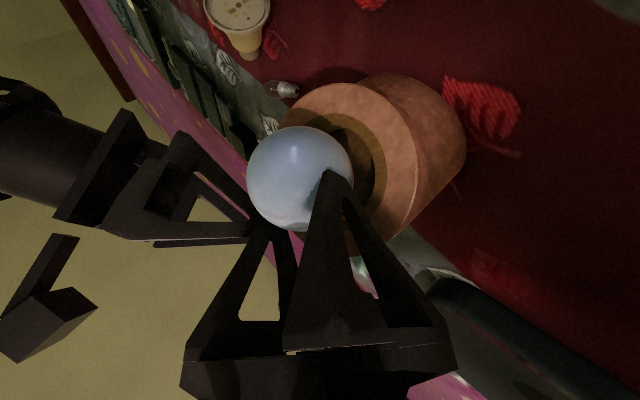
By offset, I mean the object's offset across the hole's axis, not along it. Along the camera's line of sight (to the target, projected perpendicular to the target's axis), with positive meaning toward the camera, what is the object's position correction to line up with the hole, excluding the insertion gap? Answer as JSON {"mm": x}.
{"mm": 5.5}

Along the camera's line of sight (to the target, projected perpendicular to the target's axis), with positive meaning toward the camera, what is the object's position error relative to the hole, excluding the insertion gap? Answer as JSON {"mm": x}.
{"mm": -5.5}

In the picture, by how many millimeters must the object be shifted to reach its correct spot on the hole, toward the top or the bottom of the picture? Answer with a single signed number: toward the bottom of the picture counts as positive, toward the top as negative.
-1.0 mm

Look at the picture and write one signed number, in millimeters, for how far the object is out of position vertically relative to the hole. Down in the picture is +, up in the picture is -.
+1.0 mm
